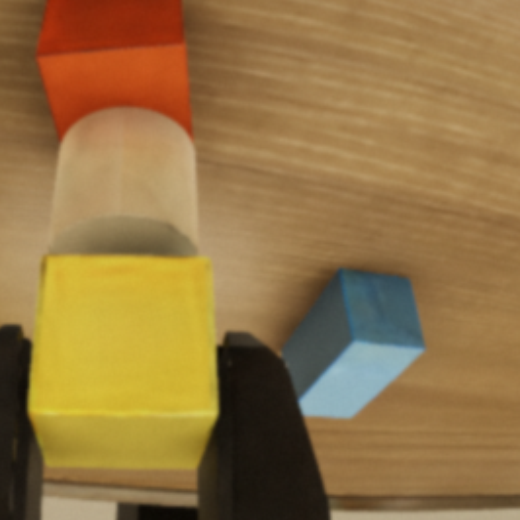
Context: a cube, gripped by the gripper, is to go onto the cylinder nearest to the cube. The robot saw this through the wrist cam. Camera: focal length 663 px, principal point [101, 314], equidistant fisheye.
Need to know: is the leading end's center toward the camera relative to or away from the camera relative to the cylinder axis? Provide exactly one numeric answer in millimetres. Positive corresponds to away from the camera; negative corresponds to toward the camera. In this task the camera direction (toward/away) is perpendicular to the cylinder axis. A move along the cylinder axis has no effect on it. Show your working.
Leading end at [125, 297], cylinder at [123, 264]
Gap along the axis ≈ 7.5 mm
Pushed straight on, it lands at [126, 265]
Its miss has a component of 0.4 px away from the camera
Scale that way ≈ 3.03 px/mm
Offset = 0.4 / 3.03 = 0.1 mm
Final answer: 0.1
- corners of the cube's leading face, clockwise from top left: [39, 251], [212, 254], [195, 334], [54, 332]
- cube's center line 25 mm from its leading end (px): [123, 422]
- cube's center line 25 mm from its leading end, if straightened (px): [120, 420]
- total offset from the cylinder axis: 0.7 mm
